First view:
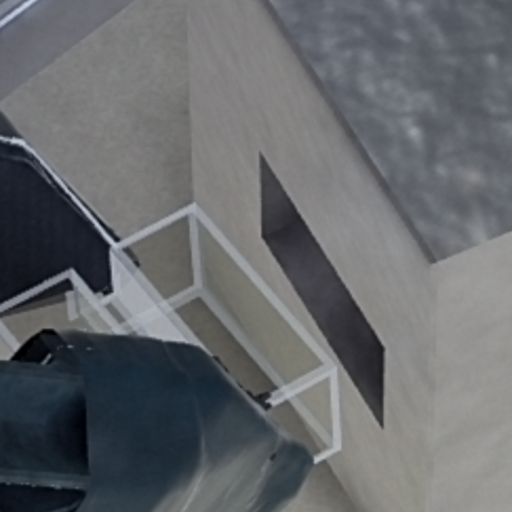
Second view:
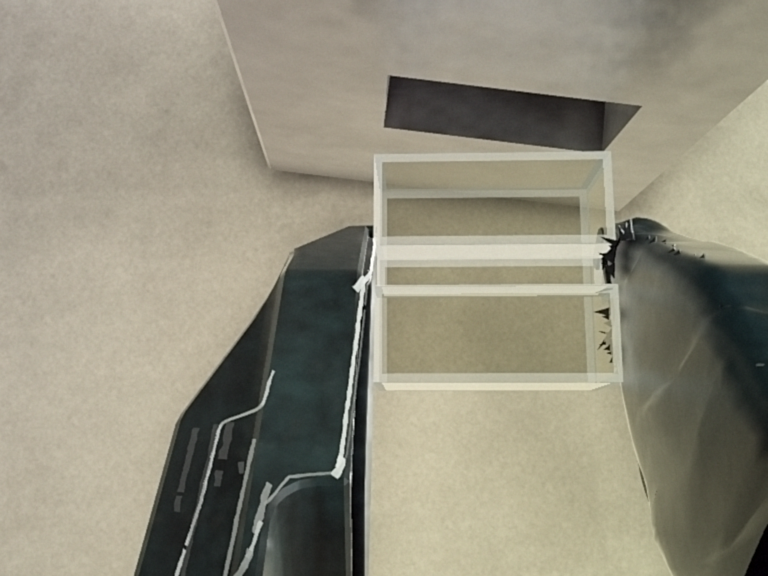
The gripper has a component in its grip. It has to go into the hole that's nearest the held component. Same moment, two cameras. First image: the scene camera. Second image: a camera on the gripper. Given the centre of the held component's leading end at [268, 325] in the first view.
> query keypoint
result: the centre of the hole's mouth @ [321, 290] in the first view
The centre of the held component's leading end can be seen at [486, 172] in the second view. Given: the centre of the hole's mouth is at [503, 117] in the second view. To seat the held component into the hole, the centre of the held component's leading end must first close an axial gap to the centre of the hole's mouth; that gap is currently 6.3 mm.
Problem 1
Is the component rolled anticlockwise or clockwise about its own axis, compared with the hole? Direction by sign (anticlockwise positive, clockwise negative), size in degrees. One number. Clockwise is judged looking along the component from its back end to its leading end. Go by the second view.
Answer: 4
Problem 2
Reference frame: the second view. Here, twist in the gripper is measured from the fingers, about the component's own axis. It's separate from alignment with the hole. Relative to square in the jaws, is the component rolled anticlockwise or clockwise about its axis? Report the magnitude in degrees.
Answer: anticlockwise, 3 deg
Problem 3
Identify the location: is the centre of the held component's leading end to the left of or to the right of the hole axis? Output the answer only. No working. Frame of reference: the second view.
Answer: left
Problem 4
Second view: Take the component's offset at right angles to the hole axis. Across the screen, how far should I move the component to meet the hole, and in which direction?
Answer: 1.4 mm to the right
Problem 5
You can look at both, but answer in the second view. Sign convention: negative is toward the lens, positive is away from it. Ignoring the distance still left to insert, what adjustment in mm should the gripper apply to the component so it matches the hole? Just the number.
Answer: -3.7
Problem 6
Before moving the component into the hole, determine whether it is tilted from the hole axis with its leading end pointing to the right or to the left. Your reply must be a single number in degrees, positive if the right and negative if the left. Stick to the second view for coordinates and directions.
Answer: -6
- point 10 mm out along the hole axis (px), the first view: [241, 324]
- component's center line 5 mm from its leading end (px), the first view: [230, 345]
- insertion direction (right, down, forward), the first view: [0.87, -0.38, 0.31]
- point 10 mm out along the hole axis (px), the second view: [496, 192]
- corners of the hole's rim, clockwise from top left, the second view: [387, 74], [642, 105], [601, 153], [383, 127]
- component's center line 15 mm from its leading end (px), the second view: [489, 285]
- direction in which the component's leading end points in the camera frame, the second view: [0.00, -0.98, 0.19]
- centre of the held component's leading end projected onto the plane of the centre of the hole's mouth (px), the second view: [491, 127]
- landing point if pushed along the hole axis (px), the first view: [318, 304]
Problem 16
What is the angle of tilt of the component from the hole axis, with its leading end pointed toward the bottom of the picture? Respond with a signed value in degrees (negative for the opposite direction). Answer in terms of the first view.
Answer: -5
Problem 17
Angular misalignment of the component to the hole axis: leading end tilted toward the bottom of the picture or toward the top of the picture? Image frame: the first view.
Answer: up
